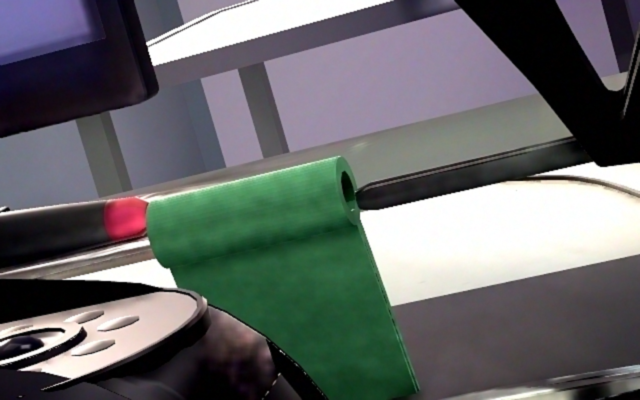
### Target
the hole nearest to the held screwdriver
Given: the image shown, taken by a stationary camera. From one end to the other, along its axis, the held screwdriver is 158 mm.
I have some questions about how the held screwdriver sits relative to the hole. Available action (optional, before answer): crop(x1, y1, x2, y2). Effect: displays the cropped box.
crop(310, 140, 460, 290)
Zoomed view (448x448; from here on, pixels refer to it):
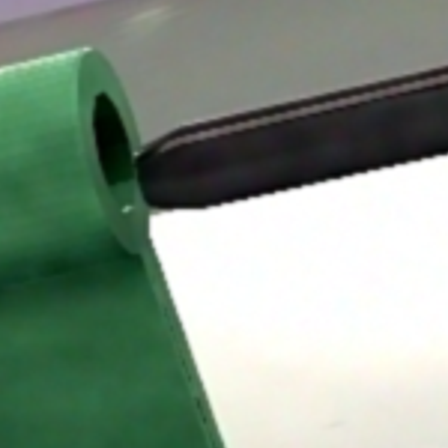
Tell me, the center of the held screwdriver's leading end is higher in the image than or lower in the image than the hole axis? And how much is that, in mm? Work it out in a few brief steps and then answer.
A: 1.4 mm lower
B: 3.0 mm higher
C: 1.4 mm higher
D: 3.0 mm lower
Leading end at [145, 177], hole at [114, 151]
Gap along the axis ≈ 2.8 mm
Pushed straight in, it lands at [117, 184]
Its miss has a component of 32.2 px toward the bottom of the picture
Scale that way ≈ 10.61 px/mm
Offset = 32.2 / 10.61 = 3.0 mm
Answer: D
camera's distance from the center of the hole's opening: 59.3 cm
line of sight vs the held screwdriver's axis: 74 degrees
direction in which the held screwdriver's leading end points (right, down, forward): [-0.93, 0.21, 0.29]
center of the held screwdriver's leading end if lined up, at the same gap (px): [142, 145]
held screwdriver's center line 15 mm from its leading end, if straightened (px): [296, 142]
